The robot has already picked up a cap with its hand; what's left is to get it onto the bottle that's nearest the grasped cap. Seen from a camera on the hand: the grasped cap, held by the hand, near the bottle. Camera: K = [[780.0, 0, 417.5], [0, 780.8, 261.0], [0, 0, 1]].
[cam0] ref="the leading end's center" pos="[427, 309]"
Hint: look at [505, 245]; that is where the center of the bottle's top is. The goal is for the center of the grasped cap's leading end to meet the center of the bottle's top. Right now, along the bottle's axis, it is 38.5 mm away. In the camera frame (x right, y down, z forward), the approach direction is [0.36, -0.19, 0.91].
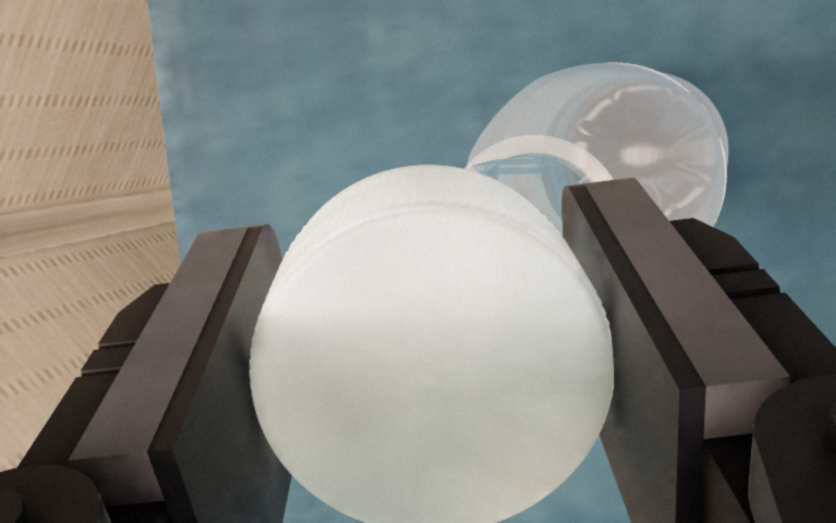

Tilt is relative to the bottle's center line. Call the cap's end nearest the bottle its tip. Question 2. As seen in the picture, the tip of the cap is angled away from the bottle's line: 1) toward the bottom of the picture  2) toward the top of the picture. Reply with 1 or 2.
2
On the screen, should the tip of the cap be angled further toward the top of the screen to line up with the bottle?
No
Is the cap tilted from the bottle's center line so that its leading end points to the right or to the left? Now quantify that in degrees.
Left, 21.7°
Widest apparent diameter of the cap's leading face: 294 px
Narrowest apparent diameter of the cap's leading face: 272 px
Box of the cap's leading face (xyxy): [280, 163, 574, 437]
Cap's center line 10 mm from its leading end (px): [430, 350]
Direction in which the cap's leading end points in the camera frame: [-0.01, -0.33, 0.95]
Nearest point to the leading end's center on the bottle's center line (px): [410, 306]
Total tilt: 23.1°
